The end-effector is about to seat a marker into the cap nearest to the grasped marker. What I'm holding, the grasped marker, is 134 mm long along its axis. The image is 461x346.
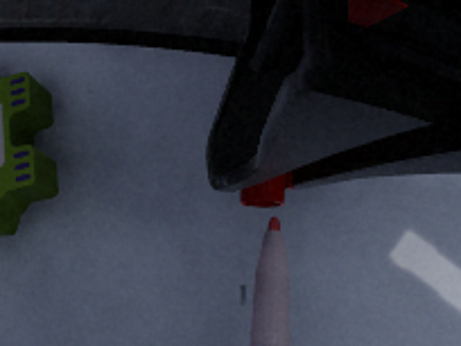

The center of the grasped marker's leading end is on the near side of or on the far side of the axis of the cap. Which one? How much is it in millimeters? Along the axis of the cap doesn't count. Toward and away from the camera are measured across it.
Hard to tell from this view: somewhere between 14 mm to the near side and 0 mm. A closer look or another angle would help.
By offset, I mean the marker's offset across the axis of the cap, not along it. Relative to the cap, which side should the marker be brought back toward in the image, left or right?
Left
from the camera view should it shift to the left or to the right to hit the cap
to the left
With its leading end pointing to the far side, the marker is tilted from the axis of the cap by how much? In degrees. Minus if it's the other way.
15
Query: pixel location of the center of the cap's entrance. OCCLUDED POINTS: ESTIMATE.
(262, 204)
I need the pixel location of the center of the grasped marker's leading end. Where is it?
(274, 217)
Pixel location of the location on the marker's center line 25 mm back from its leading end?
(270, 316)
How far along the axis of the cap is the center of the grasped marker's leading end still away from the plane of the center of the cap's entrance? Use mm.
4 mm
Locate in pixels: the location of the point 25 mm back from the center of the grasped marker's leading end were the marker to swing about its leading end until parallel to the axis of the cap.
(271, 320)
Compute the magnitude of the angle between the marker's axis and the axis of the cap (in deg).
15°
